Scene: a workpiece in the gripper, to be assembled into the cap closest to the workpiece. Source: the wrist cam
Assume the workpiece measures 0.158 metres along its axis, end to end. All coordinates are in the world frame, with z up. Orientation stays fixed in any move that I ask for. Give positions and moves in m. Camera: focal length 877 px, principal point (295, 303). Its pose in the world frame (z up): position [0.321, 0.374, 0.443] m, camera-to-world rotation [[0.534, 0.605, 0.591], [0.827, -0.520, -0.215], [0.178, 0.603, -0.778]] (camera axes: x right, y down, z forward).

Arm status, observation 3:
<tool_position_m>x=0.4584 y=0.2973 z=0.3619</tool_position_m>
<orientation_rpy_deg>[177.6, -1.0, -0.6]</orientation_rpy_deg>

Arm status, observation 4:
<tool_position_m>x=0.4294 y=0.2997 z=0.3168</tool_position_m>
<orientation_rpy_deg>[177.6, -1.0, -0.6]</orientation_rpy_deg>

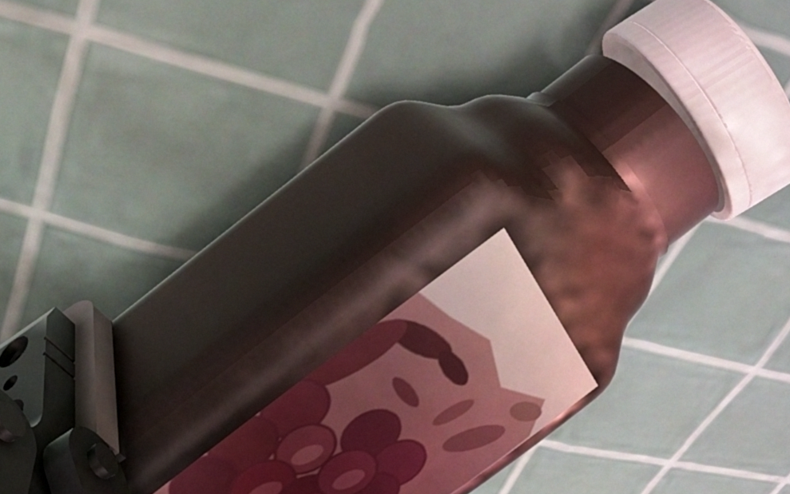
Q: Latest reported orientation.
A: [177.6, -1.0, -0.6]
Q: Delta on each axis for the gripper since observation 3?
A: x=-0.0290 y=0.0024 z=-0.0451
